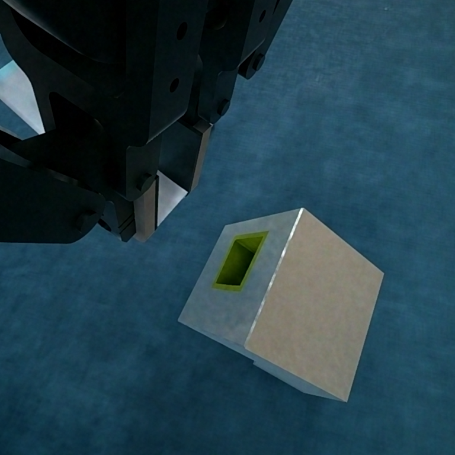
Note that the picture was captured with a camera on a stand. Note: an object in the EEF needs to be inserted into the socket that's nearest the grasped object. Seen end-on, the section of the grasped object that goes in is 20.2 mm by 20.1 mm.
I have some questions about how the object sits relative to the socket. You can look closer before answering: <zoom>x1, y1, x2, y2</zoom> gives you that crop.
<zoom>120, 180, 280, 340</zoom>
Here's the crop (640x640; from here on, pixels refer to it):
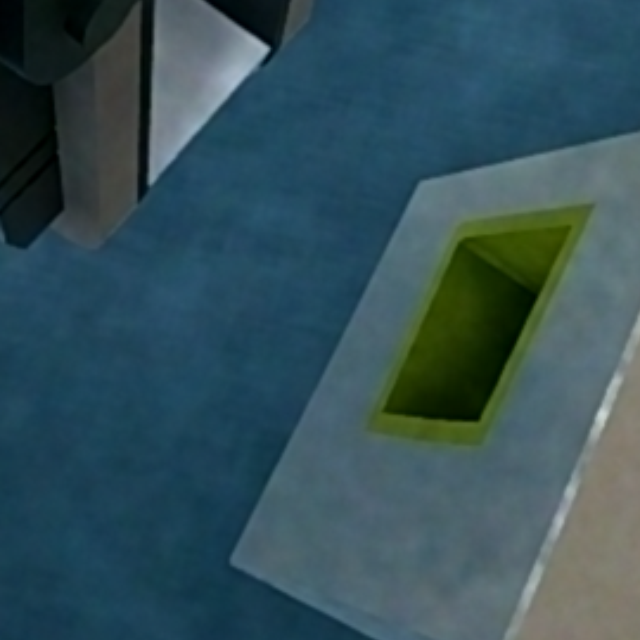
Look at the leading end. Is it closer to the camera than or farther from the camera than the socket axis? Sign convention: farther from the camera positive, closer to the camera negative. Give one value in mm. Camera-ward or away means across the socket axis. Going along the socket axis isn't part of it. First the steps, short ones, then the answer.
Leading end at [193, 143], socket at [469, 322]
Gap along the axis ≈ 36.5 mm
Pushed straight in, it lands at [468, 322]
Its miss has a component of 1.1 px farther from the camera
Scale that way ≈ 4.02 px/mm
Offset = 1.1 / 4.02 = 0.3 mm
=> 0.3
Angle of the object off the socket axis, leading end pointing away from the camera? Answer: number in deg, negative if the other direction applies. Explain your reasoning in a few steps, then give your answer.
If it were straight, the object would be seen about 78° from end-on
It's seen about 84° from end-on
Its back end leans 84 - 78 = 6° farther from the camera, so its leading end points closer to the camera
=> -6
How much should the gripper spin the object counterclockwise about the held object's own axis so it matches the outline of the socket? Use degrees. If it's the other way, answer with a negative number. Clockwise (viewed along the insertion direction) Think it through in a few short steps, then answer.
Across its leading end, its midline runs from [126, 216] to [258, 72]
Matched to the socket, that would run from [130, 215] to [253, 75]
So it's rolled about 10° clockwise
=> 10
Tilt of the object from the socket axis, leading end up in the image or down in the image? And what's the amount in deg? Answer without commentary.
down, 9°
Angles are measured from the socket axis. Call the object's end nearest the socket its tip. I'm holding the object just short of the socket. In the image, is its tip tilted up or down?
Down
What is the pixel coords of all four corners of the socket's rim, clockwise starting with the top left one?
[460, 238], [573, 222], [482, 424], [375, 413]
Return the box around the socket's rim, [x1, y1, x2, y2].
[375, 222, 573, 424]
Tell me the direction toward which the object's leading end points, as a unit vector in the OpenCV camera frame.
[0.69, 0.67, 0.26]
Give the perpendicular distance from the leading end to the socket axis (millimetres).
0.3 mm
